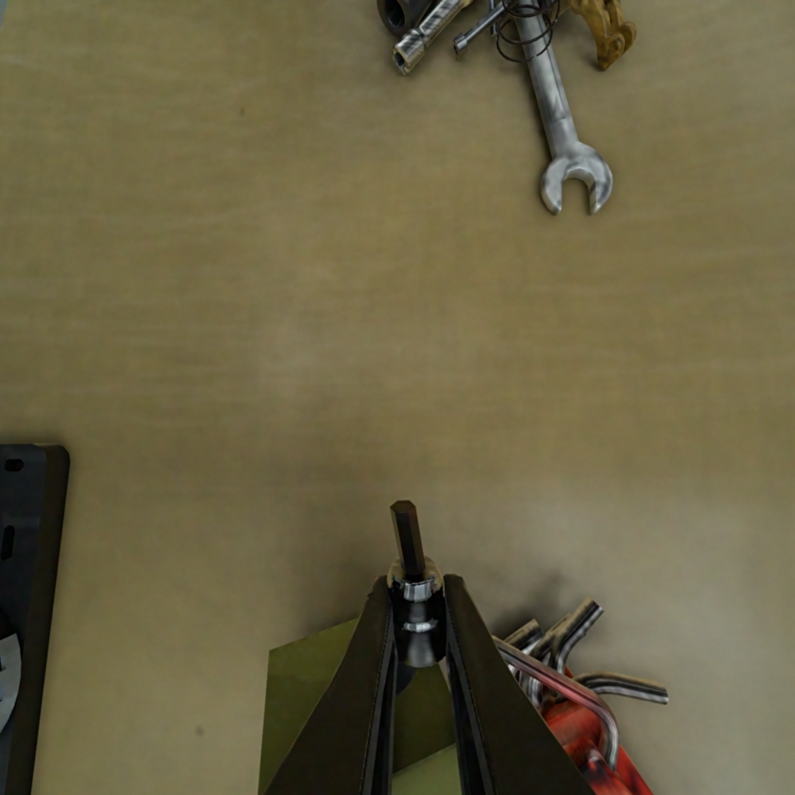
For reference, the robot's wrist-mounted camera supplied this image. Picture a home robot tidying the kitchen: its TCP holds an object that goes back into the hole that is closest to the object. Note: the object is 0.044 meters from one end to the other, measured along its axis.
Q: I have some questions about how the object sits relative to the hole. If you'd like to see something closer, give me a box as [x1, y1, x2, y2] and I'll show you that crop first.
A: [250, 395, 650, 795]
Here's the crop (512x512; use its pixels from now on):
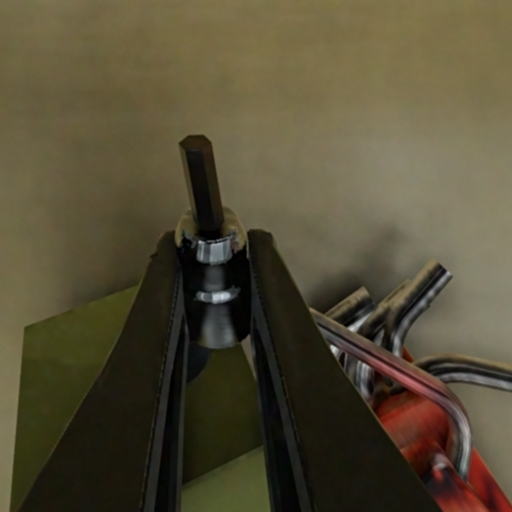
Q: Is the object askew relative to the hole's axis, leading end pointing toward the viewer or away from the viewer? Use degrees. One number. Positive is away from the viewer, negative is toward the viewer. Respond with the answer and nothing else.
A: -1
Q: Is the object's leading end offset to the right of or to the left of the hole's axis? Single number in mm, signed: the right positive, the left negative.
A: 10.8
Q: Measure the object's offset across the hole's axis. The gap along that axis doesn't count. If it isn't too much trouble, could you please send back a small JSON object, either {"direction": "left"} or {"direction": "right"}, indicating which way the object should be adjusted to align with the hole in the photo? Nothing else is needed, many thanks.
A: {"direction": "left"}
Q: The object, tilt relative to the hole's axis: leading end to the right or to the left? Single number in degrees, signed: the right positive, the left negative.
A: -1
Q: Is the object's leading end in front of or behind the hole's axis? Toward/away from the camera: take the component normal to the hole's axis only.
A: in front
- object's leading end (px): (216, 315)
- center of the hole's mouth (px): (173, 348)
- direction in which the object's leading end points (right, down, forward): [0.10, 0.95, 0.29]
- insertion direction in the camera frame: [0.12, 0.95, 0.30]
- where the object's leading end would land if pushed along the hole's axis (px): (224, 371)
